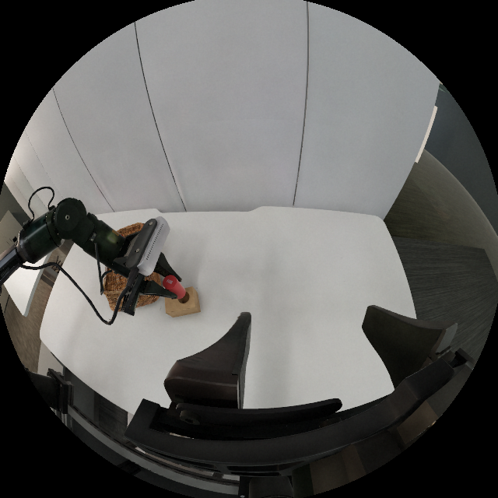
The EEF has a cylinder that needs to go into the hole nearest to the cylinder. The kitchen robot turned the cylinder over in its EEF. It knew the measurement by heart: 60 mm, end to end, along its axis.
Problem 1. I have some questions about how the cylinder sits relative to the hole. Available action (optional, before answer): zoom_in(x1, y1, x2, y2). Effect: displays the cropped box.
zoom_in(130, 240, 230, 340)
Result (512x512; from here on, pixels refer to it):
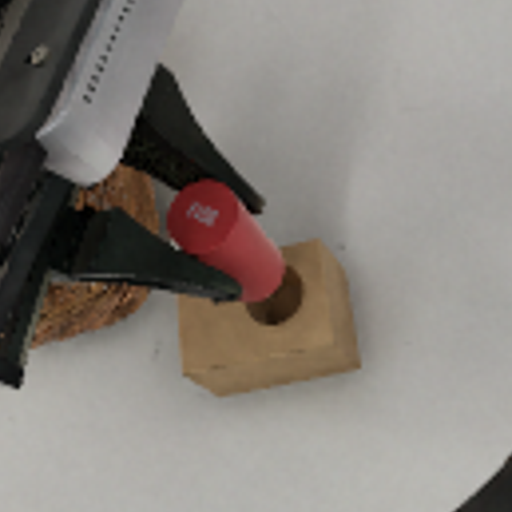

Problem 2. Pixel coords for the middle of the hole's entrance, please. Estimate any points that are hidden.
(273, 294)

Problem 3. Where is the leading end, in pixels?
(252, 270)

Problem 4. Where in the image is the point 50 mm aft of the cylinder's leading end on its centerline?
(211, 222)

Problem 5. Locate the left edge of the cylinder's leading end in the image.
(220, 267)

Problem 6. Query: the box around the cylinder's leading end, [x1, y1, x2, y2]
[220, 238, 284, 303]

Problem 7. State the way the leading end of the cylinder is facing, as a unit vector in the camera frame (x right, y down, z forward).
[-0.04, 0.56, 0.83]

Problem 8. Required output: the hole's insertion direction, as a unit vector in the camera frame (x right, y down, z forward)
[0.05, 0.58, 0.82]

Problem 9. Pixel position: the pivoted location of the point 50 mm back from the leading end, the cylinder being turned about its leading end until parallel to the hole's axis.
(201, 219)

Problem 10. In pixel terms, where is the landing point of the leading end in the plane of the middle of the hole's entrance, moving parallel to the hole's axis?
(283, 299)

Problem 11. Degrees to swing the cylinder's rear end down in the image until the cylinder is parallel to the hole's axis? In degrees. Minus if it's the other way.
-1

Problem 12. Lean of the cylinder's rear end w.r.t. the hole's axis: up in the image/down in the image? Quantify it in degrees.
down, 1°

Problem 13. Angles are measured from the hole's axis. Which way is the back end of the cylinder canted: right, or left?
It's canted right.

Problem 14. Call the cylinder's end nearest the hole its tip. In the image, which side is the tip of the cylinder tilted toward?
Left

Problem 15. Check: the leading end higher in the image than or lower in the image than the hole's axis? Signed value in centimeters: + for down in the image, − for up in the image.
0.26

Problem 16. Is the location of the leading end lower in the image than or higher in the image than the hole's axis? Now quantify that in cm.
lower, 0.26 cm
